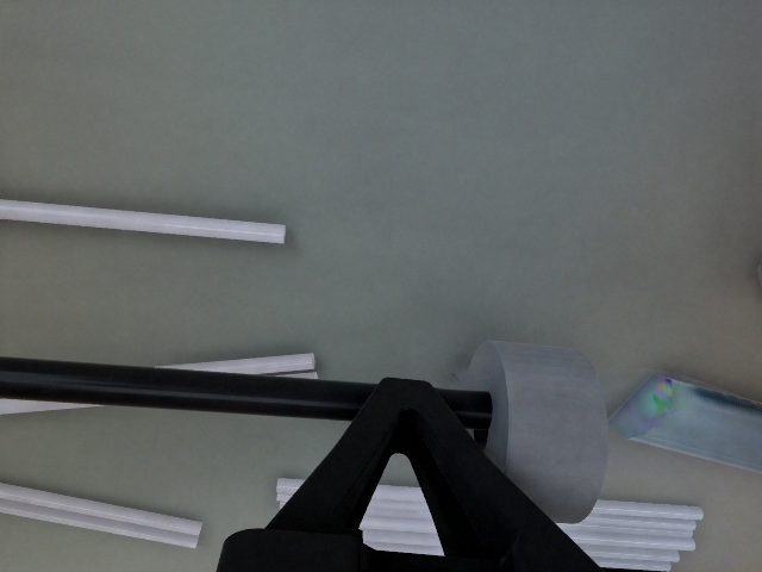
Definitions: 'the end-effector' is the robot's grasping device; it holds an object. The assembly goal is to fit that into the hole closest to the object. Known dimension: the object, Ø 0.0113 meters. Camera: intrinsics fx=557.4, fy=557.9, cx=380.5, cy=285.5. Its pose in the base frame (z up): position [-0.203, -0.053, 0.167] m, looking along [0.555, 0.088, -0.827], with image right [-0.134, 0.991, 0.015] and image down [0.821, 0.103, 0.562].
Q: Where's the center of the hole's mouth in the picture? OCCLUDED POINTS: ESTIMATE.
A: (480, 425)
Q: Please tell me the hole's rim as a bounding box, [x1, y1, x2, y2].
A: [473, 398, 488, 453]
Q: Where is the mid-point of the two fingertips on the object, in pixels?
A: (403, 393)
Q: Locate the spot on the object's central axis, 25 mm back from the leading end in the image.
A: (403, 404)
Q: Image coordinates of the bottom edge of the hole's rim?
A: (479, 453)
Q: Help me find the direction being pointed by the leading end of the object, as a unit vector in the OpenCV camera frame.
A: [0.99, 0.09, 0.10]
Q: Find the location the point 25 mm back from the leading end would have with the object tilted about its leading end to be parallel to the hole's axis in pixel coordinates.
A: (403, 403)
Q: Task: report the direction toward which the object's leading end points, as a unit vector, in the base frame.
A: [-0.01, 1.00, -0.01]
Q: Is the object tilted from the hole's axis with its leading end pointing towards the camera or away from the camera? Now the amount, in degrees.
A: 0°
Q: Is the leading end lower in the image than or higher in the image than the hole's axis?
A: Higher
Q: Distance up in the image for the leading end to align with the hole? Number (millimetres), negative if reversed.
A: -4.5
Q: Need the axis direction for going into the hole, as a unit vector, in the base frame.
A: [0.00, 1.00, 0.00]
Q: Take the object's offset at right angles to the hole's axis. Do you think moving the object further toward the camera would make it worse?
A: Yes
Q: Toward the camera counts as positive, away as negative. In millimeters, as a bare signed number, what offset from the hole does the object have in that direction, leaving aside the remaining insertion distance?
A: 6.2
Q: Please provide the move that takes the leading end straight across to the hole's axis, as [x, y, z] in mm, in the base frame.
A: [7.6, 0.0, -1.0]
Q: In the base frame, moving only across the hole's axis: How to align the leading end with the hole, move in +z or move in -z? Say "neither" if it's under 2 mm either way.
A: neither
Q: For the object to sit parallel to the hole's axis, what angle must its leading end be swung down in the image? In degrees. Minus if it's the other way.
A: +1
